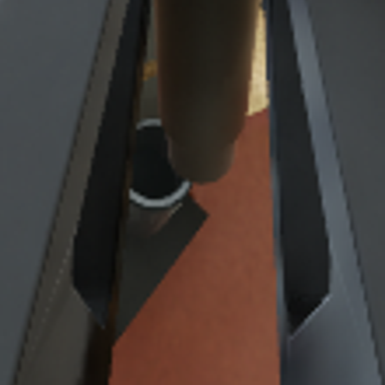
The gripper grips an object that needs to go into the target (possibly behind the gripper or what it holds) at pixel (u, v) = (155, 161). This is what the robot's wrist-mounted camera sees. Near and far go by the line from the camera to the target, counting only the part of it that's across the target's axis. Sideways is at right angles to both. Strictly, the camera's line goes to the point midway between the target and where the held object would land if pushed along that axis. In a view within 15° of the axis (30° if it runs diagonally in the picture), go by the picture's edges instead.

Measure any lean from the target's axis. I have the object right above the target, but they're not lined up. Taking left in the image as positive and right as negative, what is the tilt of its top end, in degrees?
12°
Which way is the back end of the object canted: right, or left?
It's canted left.
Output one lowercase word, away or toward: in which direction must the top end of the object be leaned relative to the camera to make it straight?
toward
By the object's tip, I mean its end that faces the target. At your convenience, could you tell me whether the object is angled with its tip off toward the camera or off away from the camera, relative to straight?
Toward
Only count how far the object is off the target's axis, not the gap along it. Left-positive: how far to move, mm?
7 mm
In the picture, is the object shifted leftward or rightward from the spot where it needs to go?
It's shifted rightward.
